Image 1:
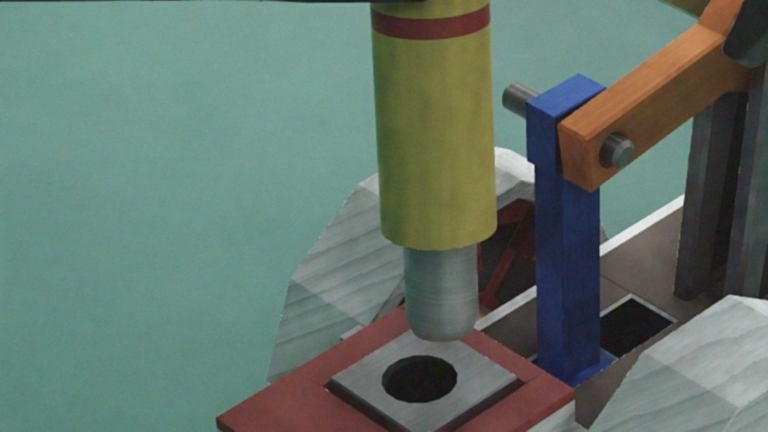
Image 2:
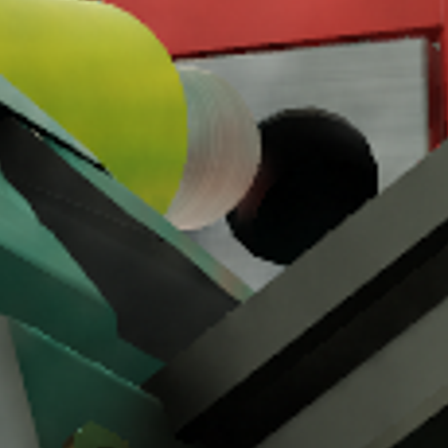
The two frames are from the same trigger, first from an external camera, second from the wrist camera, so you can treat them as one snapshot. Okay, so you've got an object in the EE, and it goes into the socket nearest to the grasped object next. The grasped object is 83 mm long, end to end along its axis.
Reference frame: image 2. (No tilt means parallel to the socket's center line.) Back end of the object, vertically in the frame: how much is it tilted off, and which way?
10°, down
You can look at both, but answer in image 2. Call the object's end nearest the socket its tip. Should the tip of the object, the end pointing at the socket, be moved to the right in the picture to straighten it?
No
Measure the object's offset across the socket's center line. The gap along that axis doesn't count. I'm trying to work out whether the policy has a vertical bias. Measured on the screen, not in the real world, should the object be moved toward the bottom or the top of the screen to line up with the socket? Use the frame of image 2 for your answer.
Bottom
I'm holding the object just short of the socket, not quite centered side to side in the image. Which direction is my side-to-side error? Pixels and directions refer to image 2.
Leftward.
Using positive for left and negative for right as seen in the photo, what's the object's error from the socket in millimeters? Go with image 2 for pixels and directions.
+5.4 mm
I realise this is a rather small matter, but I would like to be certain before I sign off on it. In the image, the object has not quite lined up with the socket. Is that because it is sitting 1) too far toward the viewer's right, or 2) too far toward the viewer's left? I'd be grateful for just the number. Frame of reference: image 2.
2
